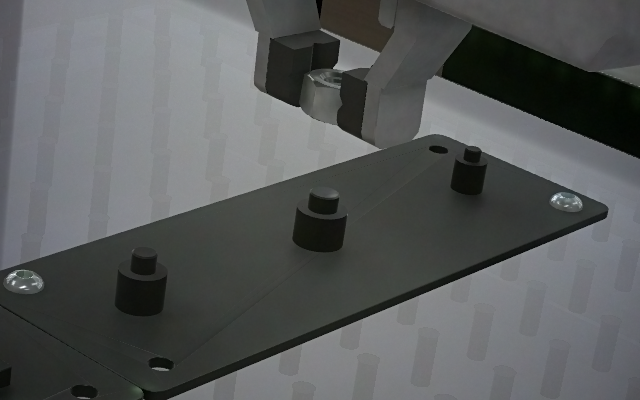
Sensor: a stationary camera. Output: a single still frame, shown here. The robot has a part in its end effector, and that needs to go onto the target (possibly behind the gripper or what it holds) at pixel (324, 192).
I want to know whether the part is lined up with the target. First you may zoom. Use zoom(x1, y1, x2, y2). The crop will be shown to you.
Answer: zoom(260, 40, 420, 200)
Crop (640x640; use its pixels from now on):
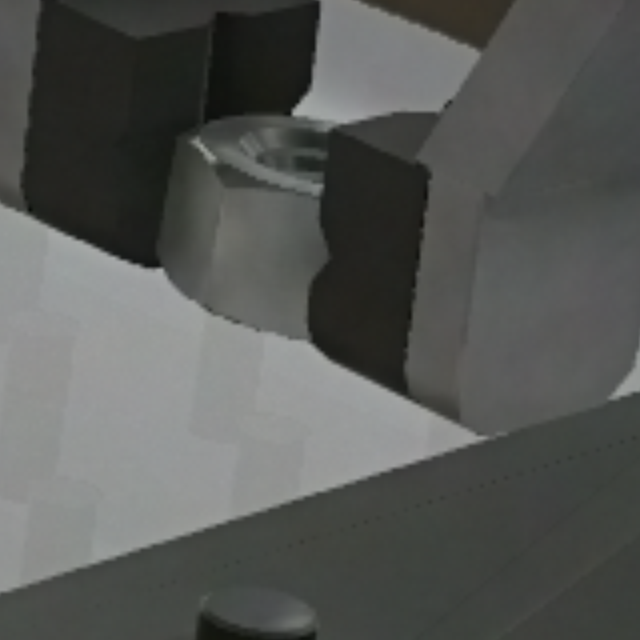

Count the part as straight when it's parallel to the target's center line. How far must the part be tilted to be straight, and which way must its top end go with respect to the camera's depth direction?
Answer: 3 degrees, top end toward the camera

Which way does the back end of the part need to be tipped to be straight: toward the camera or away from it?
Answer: The back end needs to be tipped toward the camera.

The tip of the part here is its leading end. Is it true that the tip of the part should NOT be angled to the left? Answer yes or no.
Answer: yes

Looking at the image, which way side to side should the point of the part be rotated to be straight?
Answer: Right

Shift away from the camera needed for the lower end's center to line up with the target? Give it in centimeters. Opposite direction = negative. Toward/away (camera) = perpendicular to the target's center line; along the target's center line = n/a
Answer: 0.09

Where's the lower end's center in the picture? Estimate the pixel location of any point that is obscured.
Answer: (304, 300)

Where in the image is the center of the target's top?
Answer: (259, 608)

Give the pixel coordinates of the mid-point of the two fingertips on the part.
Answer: (293, 320)

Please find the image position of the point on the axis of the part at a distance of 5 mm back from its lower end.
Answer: (318, 231)

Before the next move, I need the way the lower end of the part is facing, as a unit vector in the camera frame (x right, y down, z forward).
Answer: [-0.18, 0.92, 0.34]

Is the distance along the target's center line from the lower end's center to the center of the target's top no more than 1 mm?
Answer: no

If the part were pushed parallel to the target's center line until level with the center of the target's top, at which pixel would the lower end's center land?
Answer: (257, 613)

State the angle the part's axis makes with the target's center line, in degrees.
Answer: 4°
